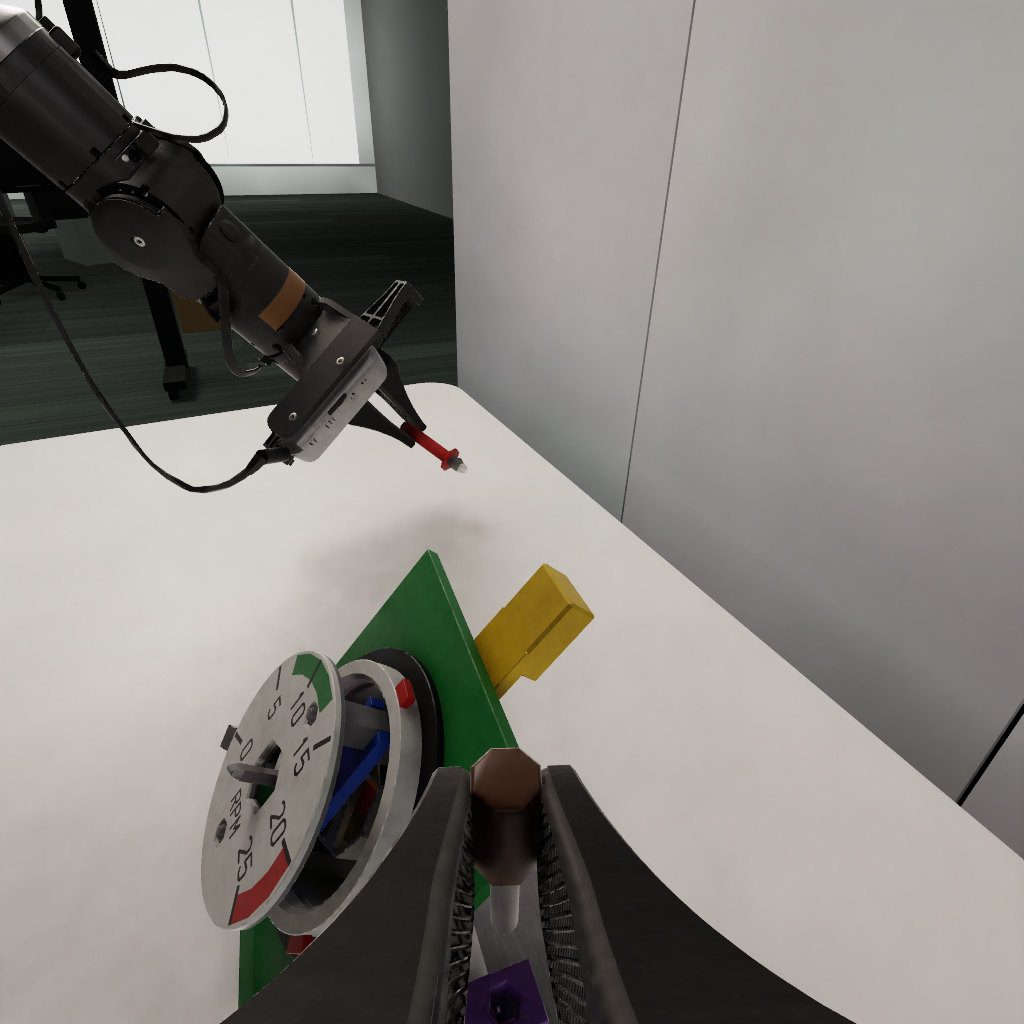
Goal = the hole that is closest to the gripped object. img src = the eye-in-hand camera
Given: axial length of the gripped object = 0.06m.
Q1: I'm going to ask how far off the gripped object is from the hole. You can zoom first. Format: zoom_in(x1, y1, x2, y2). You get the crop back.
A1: zoom_in(390, 774, 640, 1024)
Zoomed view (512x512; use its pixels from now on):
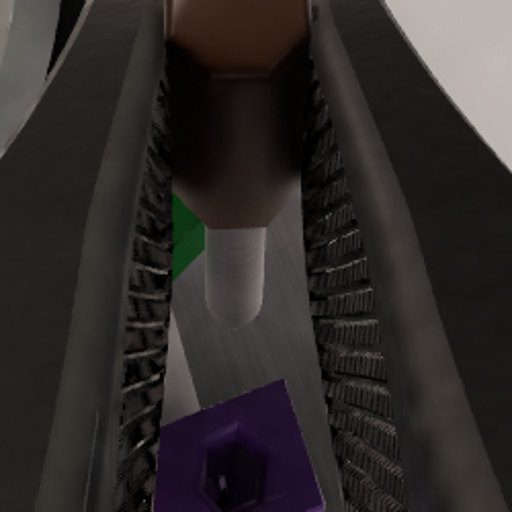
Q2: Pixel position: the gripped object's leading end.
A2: (233, 319)
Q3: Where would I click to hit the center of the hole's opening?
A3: (229, 469)
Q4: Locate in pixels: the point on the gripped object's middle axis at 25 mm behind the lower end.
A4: (235, 210)
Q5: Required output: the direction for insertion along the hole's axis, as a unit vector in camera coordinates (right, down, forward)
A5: [-0.02, 0.85, 0.52]
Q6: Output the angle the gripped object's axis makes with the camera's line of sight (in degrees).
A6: 21
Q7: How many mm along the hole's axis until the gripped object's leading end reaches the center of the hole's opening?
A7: 29.5 mm
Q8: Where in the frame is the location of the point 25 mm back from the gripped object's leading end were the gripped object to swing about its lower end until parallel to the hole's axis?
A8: (236, 192)
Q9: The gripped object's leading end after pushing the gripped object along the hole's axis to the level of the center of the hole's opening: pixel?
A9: (231, 441)
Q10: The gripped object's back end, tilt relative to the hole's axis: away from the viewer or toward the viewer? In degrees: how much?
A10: 4 deg toward
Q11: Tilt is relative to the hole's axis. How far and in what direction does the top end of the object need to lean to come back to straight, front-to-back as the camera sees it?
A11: 4° away from the camera
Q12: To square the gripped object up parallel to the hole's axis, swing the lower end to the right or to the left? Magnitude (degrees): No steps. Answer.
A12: 0 deg
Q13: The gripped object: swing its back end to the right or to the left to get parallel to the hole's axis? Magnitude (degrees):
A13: 0 deg
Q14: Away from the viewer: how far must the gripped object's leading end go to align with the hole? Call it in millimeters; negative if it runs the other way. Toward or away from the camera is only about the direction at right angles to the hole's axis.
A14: -2.8
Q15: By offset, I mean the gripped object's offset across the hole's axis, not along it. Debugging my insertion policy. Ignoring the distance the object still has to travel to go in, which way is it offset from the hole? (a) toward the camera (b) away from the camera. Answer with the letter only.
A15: b
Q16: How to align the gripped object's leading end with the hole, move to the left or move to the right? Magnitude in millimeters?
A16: 0.2 mm left
